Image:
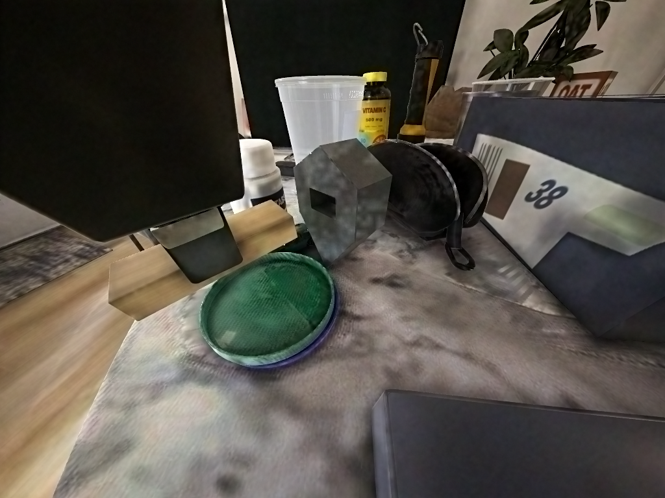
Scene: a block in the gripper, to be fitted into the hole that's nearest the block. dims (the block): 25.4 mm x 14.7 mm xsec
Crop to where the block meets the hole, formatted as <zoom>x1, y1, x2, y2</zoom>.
<zoom>0, 70, 380, 450</zoom>
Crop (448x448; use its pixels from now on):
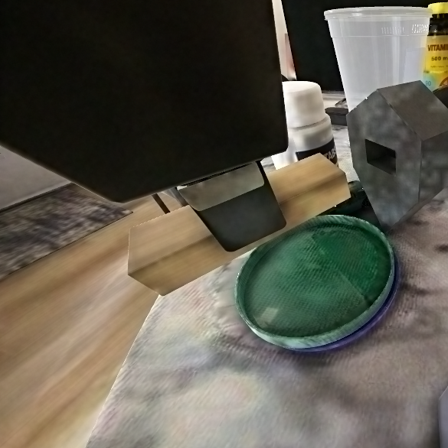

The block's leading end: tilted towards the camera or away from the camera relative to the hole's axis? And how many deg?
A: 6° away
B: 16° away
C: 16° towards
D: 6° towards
D

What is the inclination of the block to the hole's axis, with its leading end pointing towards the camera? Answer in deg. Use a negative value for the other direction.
6

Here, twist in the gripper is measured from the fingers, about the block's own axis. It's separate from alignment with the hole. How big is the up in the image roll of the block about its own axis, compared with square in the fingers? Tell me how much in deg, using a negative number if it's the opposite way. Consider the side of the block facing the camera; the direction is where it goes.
5

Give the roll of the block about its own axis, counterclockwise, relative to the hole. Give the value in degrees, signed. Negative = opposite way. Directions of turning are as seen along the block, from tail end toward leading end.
-3

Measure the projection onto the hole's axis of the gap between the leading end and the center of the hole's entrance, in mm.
34

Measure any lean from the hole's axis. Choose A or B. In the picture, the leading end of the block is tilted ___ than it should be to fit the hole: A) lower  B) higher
B

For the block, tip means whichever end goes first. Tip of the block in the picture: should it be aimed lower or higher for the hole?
lower

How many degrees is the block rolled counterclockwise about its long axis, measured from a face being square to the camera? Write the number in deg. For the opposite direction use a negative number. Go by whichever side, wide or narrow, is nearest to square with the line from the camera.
-34

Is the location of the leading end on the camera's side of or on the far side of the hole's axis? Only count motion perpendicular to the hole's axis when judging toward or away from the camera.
camera's side

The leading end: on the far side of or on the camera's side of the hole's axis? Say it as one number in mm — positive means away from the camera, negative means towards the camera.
-6

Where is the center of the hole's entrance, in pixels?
[380, 157]

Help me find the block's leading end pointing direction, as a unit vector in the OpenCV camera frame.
[0.77, -0.47, 0.43]

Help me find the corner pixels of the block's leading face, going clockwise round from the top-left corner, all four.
[319, 151], [345, 172], [351, 197], [327, 175]

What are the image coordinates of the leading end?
[335, 174]

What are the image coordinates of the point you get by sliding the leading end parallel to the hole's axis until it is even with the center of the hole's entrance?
[385, 153]
